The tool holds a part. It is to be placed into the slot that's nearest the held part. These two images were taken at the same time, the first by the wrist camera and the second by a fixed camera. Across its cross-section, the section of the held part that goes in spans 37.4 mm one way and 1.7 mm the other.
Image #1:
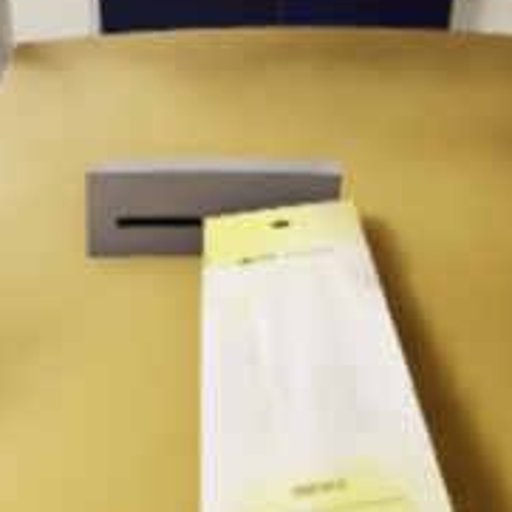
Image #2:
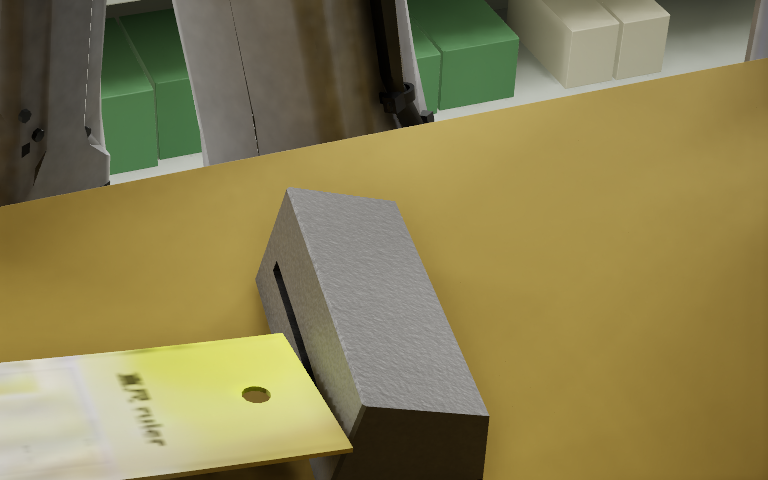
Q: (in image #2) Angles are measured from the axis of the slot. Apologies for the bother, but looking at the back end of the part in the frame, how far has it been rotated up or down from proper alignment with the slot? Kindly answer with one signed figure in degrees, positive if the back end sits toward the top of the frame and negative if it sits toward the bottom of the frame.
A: -9.9°
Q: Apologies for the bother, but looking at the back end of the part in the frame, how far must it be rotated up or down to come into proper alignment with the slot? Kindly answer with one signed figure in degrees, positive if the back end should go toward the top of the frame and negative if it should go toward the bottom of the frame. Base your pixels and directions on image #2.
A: +9.9°
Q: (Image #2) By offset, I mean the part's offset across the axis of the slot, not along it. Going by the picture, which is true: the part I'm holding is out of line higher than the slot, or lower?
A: lower
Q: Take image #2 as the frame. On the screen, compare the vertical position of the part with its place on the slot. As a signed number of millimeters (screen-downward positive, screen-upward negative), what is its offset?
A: +11.1 mm
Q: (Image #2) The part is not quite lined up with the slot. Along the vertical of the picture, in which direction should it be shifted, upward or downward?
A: Upward
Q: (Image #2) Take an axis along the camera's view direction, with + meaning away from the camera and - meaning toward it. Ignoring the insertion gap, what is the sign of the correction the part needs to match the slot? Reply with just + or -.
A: +
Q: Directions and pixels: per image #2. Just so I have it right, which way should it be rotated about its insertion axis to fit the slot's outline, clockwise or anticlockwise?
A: Clockwise
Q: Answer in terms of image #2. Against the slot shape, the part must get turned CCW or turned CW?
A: CW
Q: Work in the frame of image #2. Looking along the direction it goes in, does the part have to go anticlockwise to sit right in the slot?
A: No
